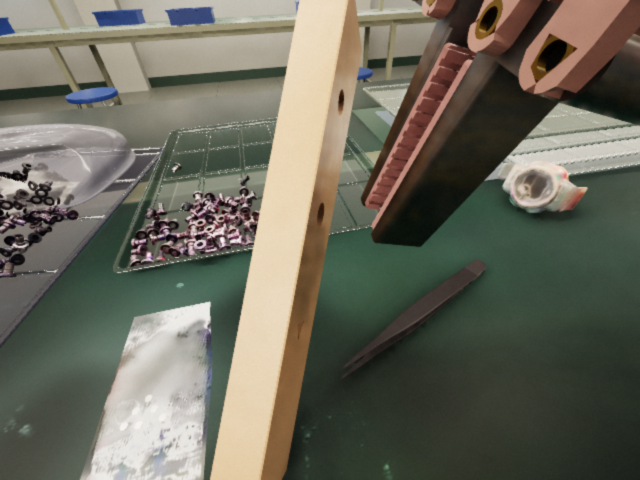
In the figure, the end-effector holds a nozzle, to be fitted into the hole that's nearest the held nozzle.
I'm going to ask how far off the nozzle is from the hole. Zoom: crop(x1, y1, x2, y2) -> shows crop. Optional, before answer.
crop(290, 160, 400, 270)
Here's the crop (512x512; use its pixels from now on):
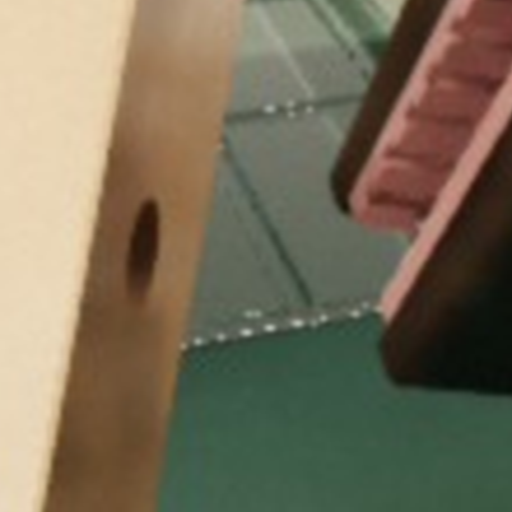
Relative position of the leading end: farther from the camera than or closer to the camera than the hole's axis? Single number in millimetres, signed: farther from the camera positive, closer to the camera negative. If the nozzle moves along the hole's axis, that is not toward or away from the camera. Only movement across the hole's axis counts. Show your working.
Leading end at (411, 242), hole at (143, 253)
Gap along the axis ≈ 20.7 mm
Pushed straight in, it lands at (173, 208)
Its miss has a component of 23.3 px farther from the camera
Scale that way ≈ 2.87 px/mm
Offset = 23.3 / 2.87 = 8.1 mm
Answer: 8.1
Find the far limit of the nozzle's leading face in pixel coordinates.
(412, 243)
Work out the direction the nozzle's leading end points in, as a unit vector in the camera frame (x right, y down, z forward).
[-0.96, -0.17, 0.21]
